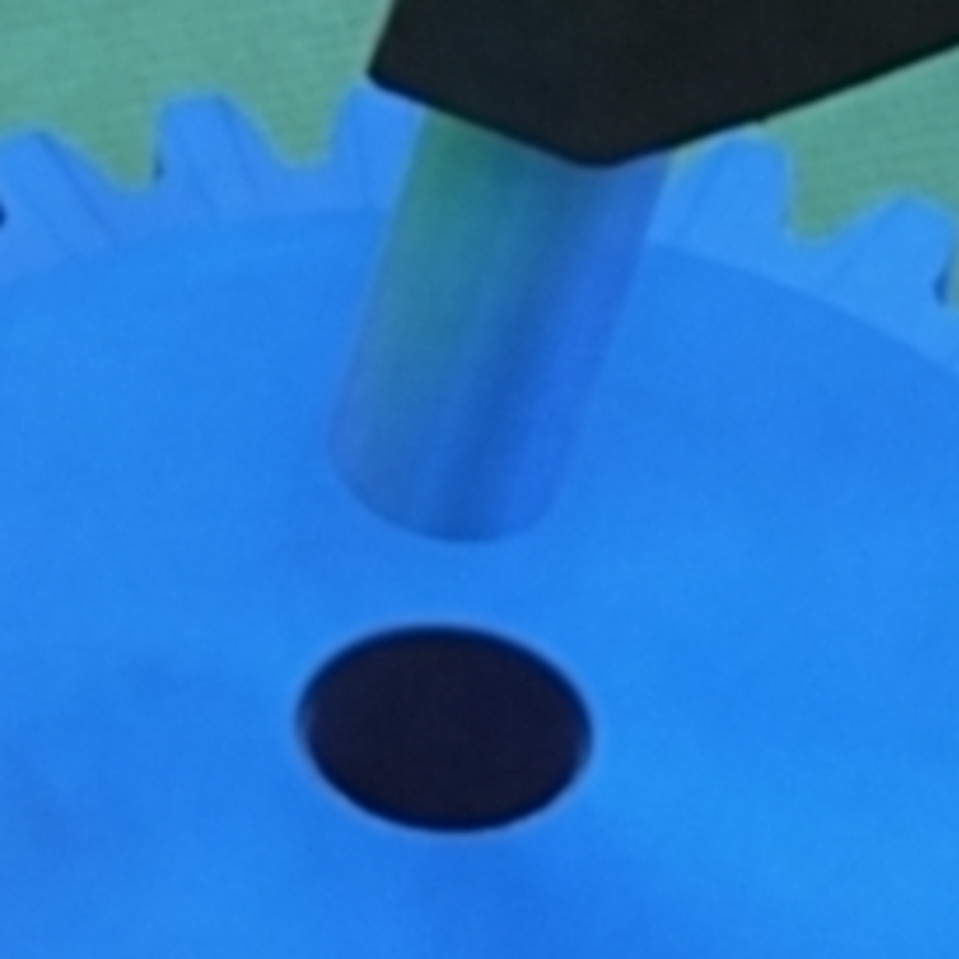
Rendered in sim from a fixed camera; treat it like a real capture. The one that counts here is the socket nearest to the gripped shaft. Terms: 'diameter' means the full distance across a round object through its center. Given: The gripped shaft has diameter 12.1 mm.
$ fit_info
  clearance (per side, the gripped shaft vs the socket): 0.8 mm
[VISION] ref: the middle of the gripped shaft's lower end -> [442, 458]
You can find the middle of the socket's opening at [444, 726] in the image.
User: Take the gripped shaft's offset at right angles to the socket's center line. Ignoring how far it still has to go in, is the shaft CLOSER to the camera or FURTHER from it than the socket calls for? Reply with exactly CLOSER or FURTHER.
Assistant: FURTHER
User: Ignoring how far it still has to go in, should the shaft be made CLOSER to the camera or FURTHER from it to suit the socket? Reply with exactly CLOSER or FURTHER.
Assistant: CLOSER
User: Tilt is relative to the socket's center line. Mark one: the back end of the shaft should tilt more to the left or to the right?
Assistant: left
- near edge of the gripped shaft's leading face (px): [434, 544]
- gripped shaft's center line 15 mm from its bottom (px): [513, 242]
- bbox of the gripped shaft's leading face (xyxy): [322, 370, 562, 548]
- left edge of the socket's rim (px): [304, 712]
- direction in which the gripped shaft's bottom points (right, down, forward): [-0.22, 0.67, 0.71]
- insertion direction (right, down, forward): [-0.07, 0.70, 0.71]
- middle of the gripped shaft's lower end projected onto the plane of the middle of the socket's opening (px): [421, 674]
